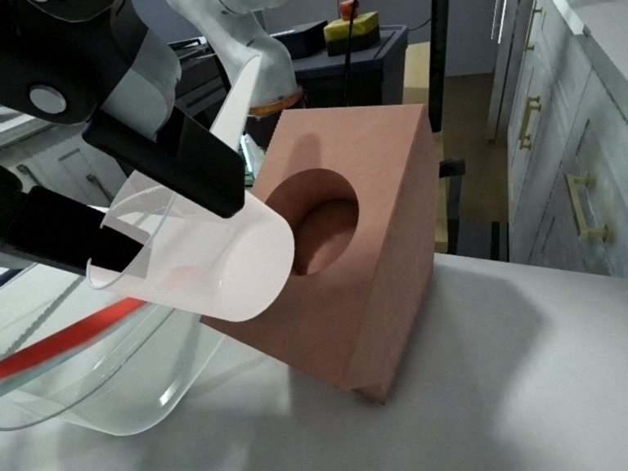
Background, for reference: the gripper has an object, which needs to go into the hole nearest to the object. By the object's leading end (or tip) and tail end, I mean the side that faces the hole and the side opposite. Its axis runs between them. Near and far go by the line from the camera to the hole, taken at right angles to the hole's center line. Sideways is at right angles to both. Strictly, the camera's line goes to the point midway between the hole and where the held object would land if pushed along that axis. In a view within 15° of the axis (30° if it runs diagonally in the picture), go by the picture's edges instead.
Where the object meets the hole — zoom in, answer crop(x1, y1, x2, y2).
crop(60, 50, 420, 410)
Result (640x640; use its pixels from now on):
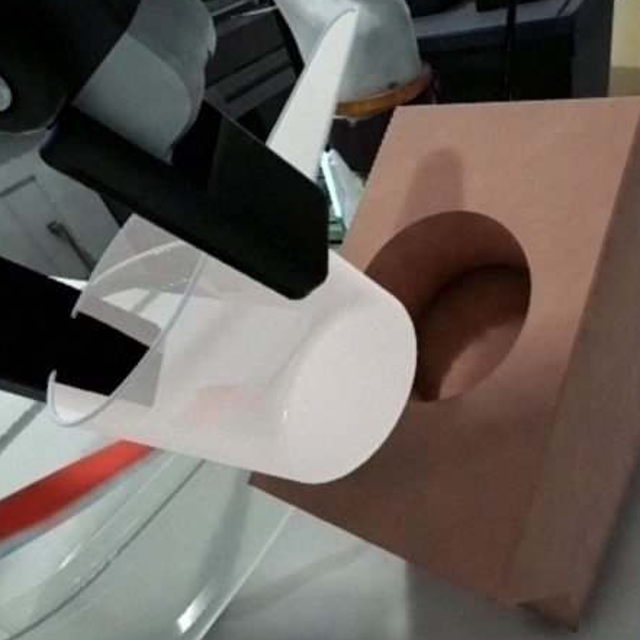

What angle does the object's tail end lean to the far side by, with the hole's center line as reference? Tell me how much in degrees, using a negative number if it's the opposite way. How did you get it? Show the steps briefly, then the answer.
Leading end at (346,385)
30 mm back along its center line: (227,328)
If it were straight, that would be at (244,342)
The difference has a component of 25.0 px to the far side
At about 3.66 px/mm, that's 25.0 / 3.66 = 6.8 mm
Its tail end leans asin(6.8 / 30) = 13° that way, so its leading end points to the near side
Answer: 13

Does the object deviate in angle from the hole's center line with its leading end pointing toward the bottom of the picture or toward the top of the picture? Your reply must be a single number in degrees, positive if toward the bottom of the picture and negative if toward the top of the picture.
0

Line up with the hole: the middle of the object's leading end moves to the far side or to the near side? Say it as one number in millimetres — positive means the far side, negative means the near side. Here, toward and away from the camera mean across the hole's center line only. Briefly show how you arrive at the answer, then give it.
Leading end at (346,385), hole at (433,301)
Gap along the axis ≈ 6.3 mm
Pushed straight in, it lands at (362,392)
Its miss has a component of 14.4 px to the far side
Scale that way ≈ 3.47 px/mm
Offset = 14.4 / 3.47 = 4.1 mm
Answer: -4.1

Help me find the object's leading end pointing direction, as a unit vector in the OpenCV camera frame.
[0.60, 0.41, 0.68]
